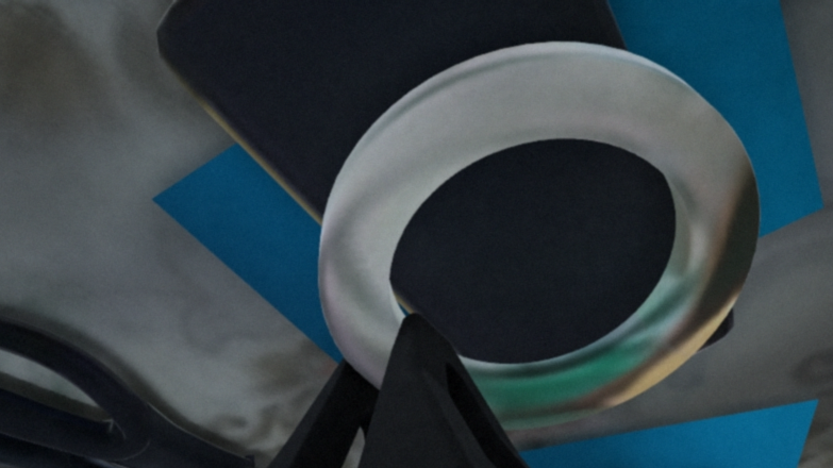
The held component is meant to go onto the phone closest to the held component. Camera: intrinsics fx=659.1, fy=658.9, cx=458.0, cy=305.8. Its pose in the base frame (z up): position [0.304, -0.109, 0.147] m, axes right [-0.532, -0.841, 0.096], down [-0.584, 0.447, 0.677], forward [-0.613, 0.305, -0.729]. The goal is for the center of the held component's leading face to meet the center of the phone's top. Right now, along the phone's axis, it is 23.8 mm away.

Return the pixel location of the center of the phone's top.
x=517, y=220

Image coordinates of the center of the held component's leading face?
x=533, y=257

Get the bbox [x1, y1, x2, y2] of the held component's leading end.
[321, 41, 739, 402]

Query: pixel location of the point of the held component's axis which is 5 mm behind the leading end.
x=537, y=270

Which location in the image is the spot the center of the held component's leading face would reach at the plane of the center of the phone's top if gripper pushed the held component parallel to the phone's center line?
x=516, y=197

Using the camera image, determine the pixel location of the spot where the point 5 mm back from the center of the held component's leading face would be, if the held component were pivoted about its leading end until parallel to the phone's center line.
x=537, y=272

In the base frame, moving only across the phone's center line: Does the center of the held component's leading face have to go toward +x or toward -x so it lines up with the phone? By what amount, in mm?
6 mm -x

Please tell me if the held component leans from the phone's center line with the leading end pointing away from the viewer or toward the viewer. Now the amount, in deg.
4 degrees away

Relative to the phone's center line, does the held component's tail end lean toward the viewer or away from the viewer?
Toward

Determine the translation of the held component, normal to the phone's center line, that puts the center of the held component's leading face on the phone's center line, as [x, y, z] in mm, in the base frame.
[-6.2, 3.1, 0.0]

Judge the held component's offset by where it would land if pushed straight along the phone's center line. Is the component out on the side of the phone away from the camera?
No

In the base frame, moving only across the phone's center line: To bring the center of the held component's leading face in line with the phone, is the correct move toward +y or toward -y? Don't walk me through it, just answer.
+y

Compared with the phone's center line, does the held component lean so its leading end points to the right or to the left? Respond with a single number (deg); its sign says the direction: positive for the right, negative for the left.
-2
